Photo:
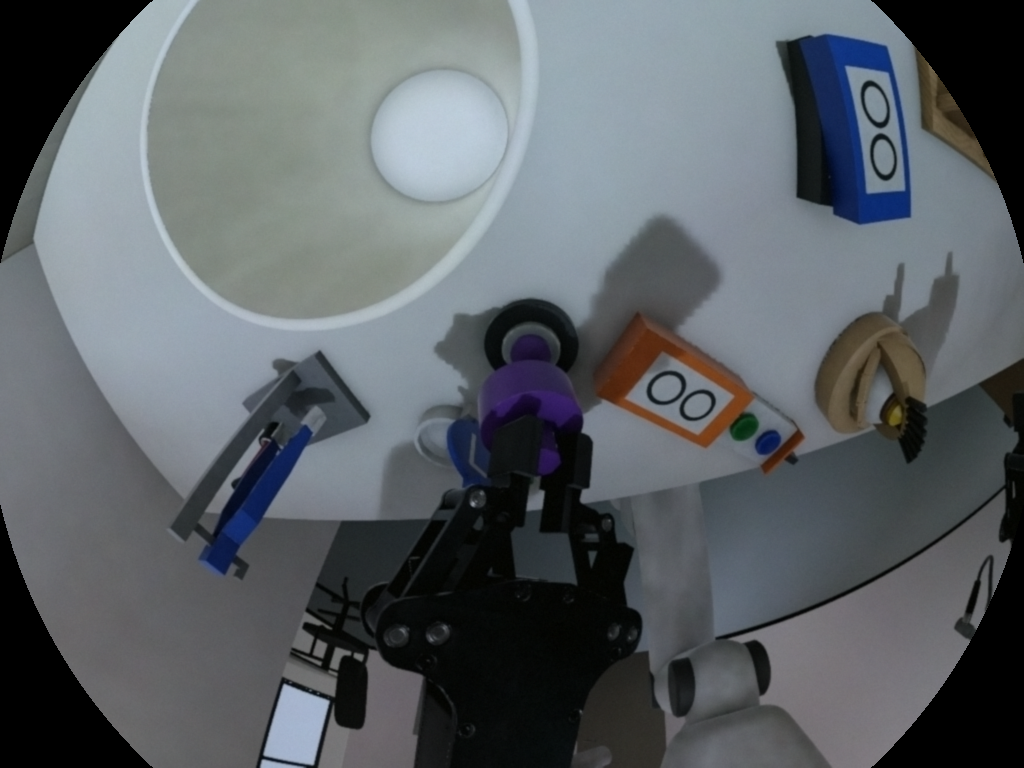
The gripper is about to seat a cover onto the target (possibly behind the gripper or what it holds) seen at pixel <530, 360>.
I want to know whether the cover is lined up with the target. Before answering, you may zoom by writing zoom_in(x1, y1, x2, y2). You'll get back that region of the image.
zoom_in(400, 330, 620, 550)
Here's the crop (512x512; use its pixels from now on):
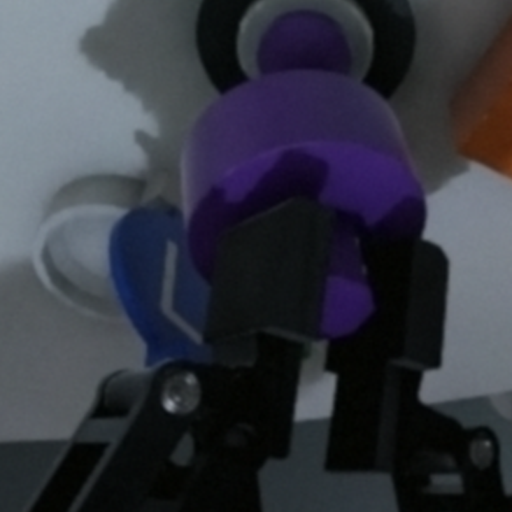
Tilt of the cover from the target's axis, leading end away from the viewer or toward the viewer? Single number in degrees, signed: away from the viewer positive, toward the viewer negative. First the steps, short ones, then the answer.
If it were straight, the cover would be seen about 37° from end-on
It's seen about 42° from end-on
Its back end leans 42 - 37 = 5° away from the viewer, so its leading end points toward the viewer
Final answer: -5
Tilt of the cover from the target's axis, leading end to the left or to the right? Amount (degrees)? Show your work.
Leading end at (292, 160)
30 mm back along its center line: (321, 296)
If it were straight, that would be at (282, 286)
The difference has a component of 39.6 px to the right
At about 6.94 px/mm, that's 39.6 / 6.94 = 5.7 mm
Its back end leans asin(5.7 / 30) = 11° that way, so its leading end points to the left
Final answer: 11° left
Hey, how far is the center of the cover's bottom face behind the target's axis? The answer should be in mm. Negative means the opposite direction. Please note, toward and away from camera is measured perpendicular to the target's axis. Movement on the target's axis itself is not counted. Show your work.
Leading end at (292, 160), target at (303, 70)
Gap along the axis ≈ 33.3 mm
Pushed straight on, it lands at (300, 60)
Its miss has a component of 9.1 px toward the viewer
Scale that way ≈ 4.21 px/mm
Offset = 9.1 / 4.21 = 2.2 mm
Final answer: -2.2
